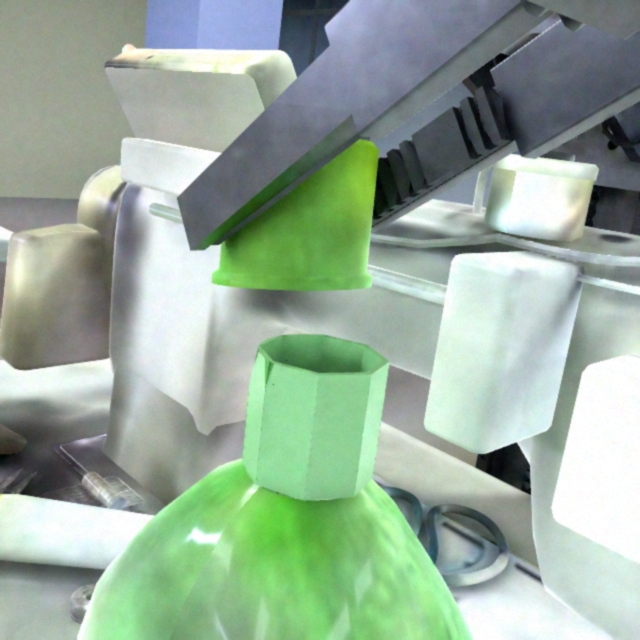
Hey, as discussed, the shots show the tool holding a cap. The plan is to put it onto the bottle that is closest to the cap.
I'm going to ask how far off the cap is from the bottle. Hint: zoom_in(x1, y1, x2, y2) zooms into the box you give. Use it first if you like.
zoom_in(190, 110, 540, 460)
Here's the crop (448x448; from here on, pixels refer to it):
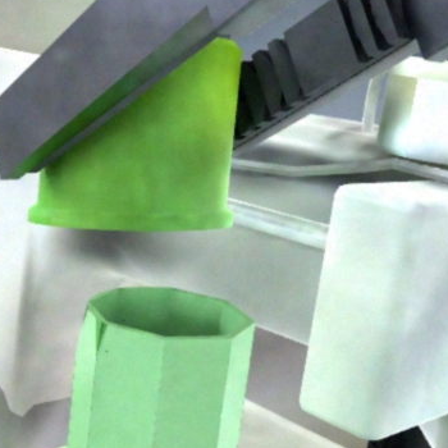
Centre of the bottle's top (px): [168, 310]
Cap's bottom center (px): [130, 226]
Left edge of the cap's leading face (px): [27, 224]
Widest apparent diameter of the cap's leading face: 205 px
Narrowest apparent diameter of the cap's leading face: 22 px
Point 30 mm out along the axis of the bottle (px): [190, 140]
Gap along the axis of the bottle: 0.0122 m
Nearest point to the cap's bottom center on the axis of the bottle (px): [176, 243]
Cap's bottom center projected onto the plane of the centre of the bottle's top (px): [122, 290]

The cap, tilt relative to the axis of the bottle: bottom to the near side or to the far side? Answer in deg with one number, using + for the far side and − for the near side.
-6

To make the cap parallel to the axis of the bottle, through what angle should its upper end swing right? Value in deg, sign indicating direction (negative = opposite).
6

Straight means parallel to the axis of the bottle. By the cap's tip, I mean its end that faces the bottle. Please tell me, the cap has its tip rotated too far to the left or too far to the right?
Too far to the right.

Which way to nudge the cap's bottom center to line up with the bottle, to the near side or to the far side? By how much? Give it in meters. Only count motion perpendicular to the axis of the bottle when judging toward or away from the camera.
Near side, 0.0086 m

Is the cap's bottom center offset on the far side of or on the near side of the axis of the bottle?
Far side
